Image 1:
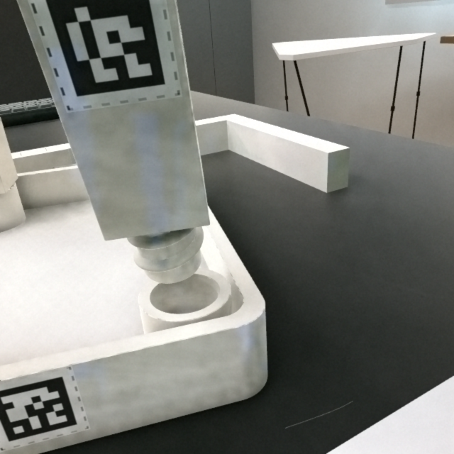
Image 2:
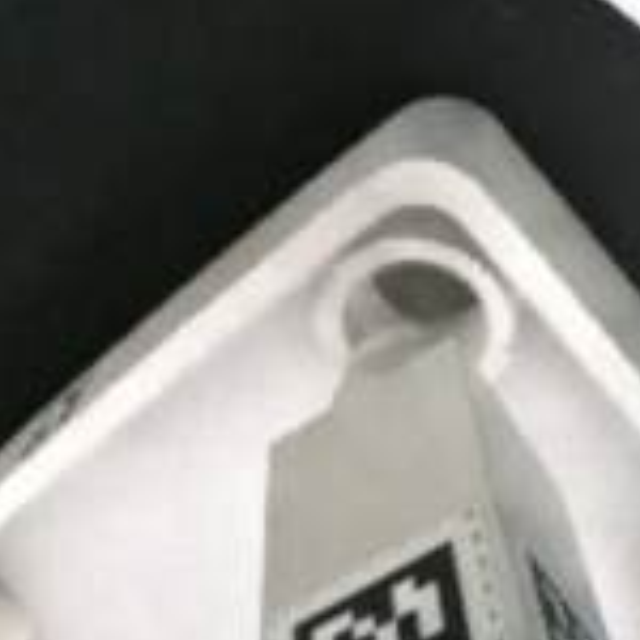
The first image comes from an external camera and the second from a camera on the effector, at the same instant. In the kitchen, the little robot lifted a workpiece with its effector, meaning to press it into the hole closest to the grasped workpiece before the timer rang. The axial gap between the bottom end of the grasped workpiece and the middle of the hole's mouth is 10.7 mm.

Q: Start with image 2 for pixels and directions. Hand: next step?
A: Swing the workpiece's rear end 11° to the left and 7° away from the viewer, pivoting on its leading end. Move the workpiece 3.5 mm toward the viewer. Then guide it straight in.
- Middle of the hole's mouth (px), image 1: (184, 292)
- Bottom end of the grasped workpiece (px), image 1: (173, 263)
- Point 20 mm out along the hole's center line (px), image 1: (177, 242)
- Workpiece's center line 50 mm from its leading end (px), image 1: (140, 131)
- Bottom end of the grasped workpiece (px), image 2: (404, 379)
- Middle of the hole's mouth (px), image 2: (415, 327)
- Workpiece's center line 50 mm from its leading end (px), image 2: (434, 574)
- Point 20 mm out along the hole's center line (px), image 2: (397, 393)
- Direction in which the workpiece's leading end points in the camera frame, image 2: [-0.12, -0.54, 0.83]
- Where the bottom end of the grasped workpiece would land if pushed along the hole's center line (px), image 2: (413, 345)
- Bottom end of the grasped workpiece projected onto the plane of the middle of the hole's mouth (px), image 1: (176, 289)
